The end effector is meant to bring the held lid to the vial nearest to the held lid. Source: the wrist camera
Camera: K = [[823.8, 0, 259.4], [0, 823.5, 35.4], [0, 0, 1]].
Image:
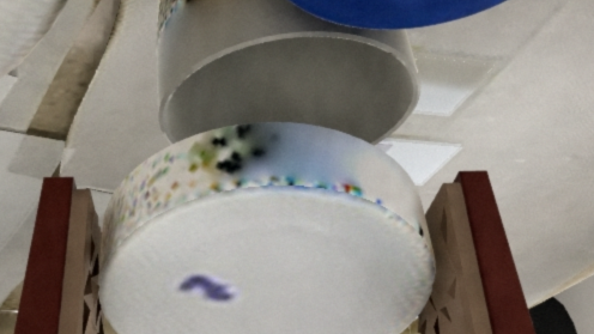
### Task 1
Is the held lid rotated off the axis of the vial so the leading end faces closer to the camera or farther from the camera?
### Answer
Farther

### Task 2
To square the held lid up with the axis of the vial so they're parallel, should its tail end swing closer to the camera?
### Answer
No

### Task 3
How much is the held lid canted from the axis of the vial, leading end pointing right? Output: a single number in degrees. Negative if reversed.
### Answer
2
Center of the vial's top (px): (291, 112)
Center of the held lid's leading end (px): (263, 231)
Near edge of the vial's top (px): (283, 35)
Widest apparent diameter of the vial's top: 265 px
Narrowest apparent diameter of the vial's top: 136 px
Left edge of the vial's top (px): (159, 131)
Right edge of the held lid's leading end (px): (422, 213)
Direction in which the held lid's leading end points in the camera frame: [-0.06, -0.64, 0.77]
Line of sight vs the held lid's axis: 53°
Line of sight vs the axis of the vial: 59°

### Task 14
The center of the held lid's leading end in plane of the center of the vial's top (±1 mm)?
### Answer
No
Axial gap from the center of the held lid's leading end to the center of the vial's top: 18 mm
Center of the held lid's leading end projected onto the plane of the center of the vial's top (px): (249, 118)
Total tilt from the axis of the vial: 14°
